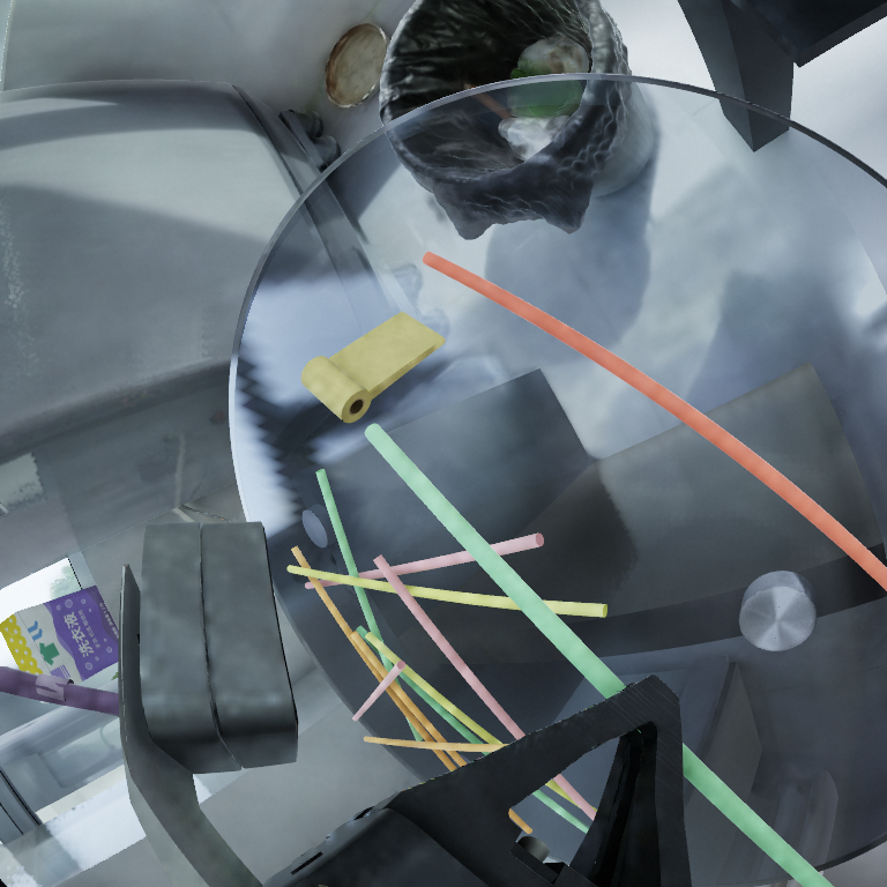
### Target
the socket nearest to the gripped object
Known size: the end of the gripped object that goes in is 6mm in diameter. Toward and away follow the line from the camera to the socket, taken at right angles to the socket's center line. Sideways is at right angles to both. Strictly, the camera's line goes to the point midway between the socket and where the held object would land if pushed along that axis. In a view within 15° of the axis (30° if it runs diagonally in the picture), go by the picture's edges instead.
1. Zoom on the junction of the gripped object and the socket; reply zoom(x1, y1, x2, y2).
zoom(270, 350, 420, 500)
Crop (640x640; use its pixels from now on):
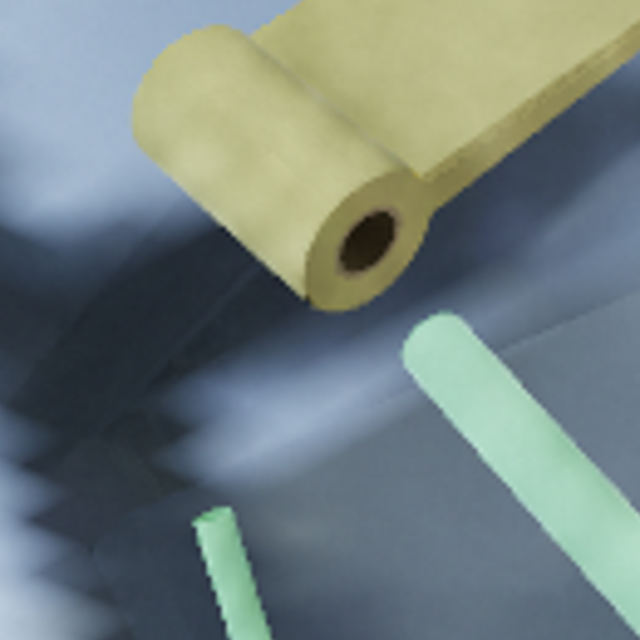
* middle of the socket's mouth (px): x=368, y=242
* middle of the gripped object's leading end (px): x=432, y=342
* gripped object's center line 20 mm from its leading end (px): x=572, y=499
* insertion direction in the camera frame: [-0.72, -0.57, 0.38]
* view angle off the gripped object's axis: 53°
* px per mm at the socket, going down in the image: 11.0
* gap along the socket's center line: 17.9 mm
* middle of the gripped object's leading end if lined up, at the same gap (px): x=499, y=353
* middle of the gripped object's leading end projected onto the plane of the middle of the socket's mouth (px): x=299, y=226

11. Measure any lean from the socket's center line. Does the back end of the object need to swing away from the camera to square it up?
Yes

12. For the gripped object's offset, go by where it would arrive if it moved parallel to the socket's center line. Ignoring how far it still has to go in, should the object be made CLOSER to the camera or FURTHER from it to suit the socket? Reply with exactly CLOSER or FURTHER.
FURTHER
